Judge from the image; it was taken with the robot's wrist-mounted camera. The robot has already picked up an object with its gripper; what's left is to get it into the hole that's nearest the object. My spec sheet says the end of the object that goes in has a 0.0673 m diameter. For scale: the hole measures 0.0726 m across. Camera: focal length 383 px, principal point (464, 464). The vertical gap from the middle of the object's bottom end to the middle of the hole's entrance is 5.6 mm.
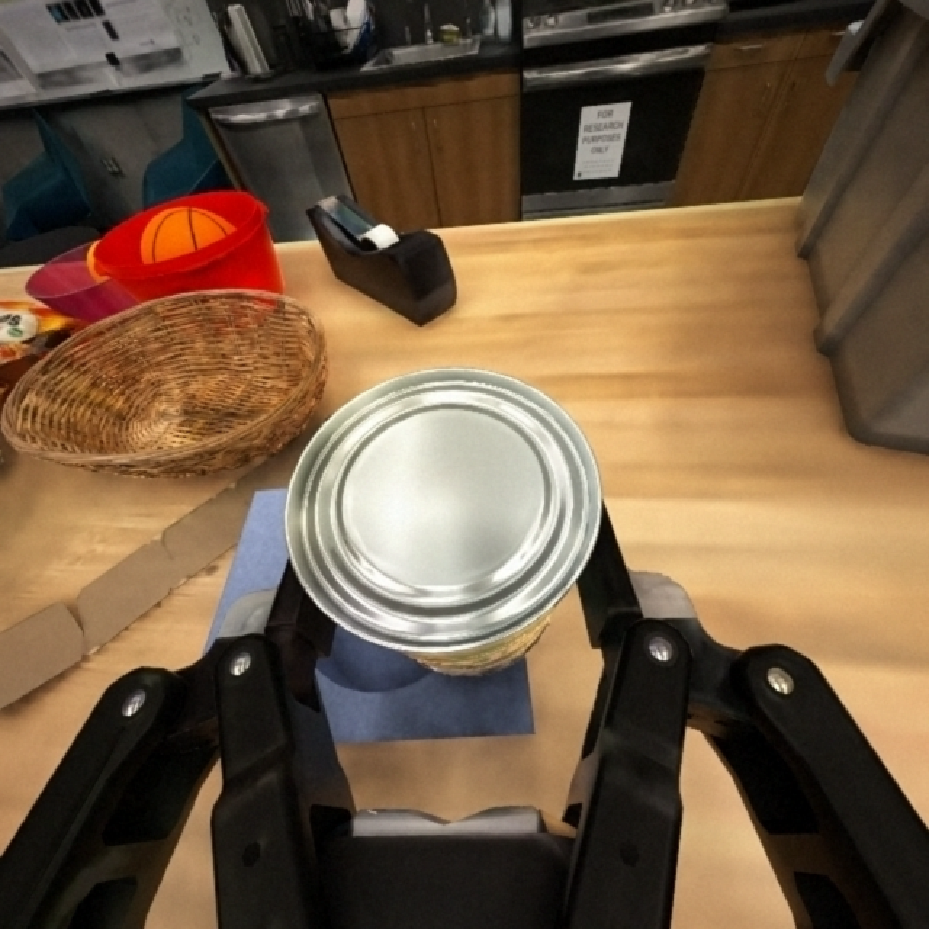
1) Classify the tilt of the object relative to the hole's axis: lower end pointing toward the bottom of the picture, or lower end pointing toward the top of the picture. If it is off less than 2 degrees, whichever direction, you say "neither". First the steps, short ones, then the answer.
Lower end at (466, 576)
50 mm back along its center line: (453, 525)
If it were straight, that would be at (445, 516)
The difference has a component of 9.9 px toward the bottom of the picture
At about 3.3 px/mm, that's 9.9 / 3.3 = 3.0 mm
Its top leans asin(3.0 / 50) = 3° that way, so its lower end points toward the top of the picture
So: up
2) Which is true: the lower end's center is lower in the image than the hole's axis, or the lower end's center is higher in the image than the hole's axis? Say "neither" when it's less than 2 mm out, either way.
neither
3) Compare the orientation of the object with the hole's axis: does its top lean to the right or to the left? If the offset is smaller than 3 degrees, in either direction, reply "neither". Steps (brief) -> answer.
Lower end at (466, 576)
50 mm back along its center line: (453, 525)
If it were straight, that would be at (445, 516)
The difference has a component of 7.2 px to the right
At about 3.62 px/mm, that's 7.2 / 3.62 = 2.0 mm
Its top leans asin(2.0 / 50) = 2° that way, so its lower end points to the left
So: neither
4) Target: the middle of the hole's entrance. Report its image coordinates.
(386, 587)
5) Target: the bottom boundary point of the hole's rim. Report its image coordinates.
(373, 692)
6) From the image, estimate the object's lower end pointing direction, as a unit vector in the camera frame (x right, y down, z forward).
[0.08, 0.52, 0.85]
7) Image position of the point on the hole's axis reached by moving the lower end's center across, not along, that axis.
(381, 582)
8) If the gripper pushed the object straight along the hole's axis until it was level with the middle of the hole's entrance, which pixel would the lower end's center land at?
(468, 581)
